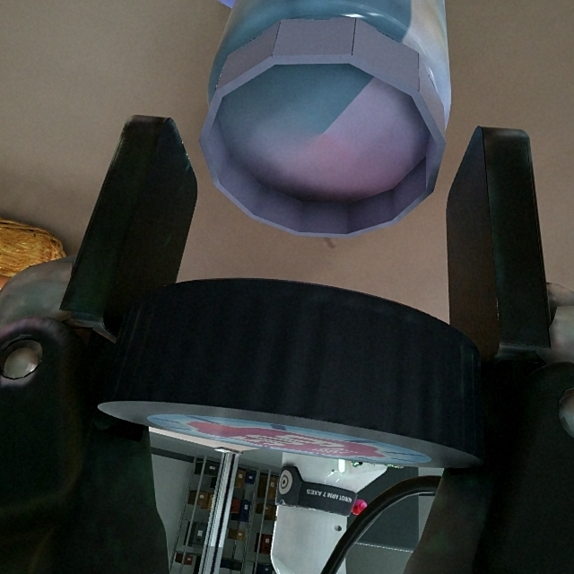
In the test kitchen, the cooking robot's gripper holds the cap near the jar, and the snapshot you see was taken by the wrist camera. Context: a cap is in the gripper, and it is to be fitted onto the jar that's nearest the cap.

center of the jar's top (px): [318, 166]
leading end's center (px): [297, 350]
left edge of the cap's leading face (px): [134, 327]
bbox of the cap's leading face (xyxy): [127, 275, 480, 390]
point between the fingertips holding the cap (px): [325, 155]
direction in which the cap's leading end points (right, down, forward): [0.14, -0.90, 0.40]
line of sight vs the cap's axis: 74°
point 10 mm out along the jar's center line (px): [313, 206]
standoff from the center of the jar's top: 36.3 mm
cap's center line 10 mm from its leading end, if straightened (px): [289, 414]
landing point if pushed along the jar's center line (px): [321, 177]
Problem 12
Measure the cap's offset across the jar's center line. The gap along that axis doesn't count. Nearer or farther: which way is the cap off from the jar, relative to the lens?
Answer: Farther
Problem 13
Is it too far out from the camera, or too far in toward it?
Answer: Too far out from the camera, 2.8 mm.
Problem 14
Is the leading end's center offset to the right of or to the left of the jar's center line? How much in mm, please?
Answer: right, 0.7 mm
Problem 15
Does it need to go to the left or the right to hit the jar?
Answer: left
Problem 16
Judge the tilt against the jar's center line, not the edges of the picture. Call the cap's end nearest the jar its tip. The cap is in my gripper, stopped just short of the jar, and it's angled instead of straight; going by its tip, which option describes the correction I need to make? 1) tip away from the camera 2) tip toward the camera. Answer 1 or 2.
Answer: 1
